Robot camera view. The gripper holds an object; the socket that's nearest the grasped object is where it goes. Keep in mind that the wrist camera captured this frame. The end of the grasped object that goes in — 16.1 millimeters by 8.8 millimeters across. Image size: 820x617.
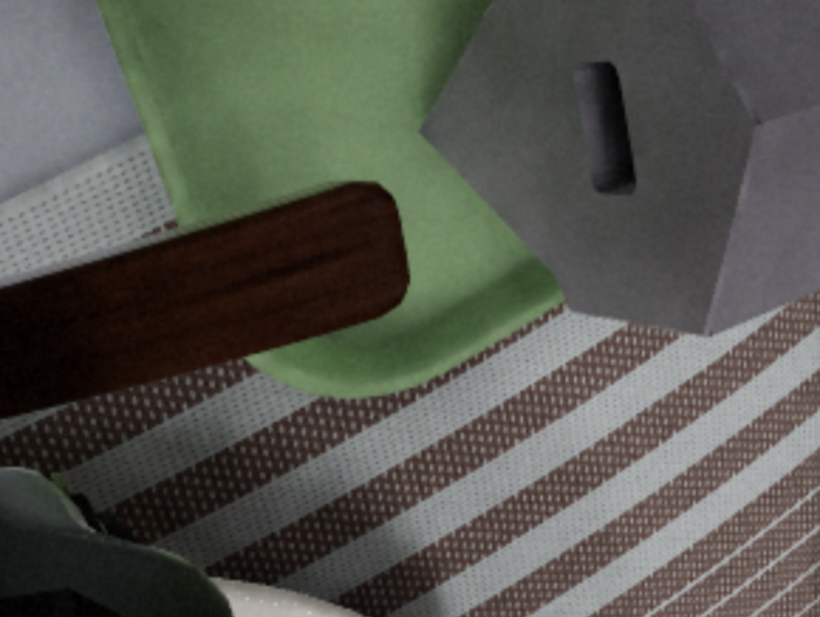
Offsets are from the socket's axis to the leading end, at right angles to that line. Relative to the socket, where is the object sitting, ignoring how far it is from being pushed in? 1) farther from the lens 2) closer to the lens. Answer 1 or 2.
2
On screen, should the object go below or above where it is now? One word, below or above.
above
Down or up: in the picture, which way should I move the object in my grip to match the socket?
up
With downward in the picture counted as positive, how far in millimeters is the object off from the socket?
+5.4 mm
